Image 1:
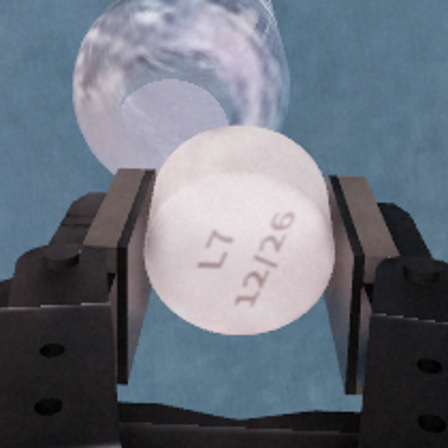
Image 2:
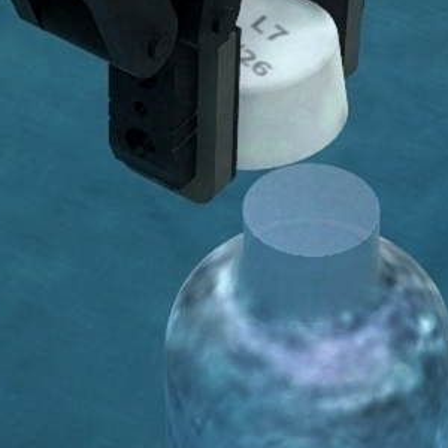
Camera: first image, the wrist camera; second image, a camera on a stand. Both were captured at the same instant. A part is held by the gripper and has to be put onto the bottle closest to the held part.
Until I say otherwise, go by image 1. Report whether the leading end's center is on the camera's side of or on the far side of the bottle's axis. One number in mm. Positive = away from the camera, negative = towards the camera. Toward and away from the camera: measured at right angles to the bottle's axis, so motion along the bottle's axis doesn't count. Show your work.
Image 1: leading end at (239, 203), bottle at (171, 136)
Image 2: leading end at (259, 117), bottle at (310, 209)
Let g be the gap along the axis, d the offset away from image 1's camera, and s the offset to the right in image 1
s ≈ 14.7 mm
In image 1 it looks 9.7 mm out along the axis: 0.32 g + 0.94 d - 0.12 s = 9.7
In image 2 it looks 16.3 mm out along the axis: 0.73 g + 0.4 d - 0.55 s = 16.3
Solving: g = 32.8 mm, d = 1.0 mm
Answer: +1.0
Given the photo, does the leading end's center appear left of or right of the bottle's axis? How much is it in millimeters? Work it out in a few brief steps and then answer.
Leading end at (239, 203), bottle at (171, 136)
Gap along the axis ≈ 32.3 mm
Pushed straight on, it lands at (237, 147)
Its miss has a component of 66.2 px right
Scale that way ≈ 4.51 px/mm
Offset = 66.2 / 4.51 = 14.7 mm
Answer: 14.7 mm right
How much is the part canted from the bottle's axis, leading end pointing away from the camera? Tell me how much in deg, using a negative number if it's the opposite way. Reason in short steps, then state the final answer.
If it were straight, the part would be seen about 23° from end-on
It's seen about 31° from end-on
Its back end leans 31 - 23 = 8° away from the camera, so its leading end points towards the camera
Answer: -8
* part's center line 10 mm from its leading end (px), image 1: (239, 233)
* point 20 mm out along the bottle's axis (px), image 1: (165, 168)
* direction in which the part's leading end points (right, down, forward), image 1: [0.03, -0.36, 0.93]
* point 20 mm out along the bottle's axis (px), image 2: (313, 129)
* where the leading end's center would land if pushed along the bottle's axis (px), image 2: (257, 247)
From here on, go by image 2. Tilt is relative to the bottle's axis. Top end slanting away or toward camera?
away
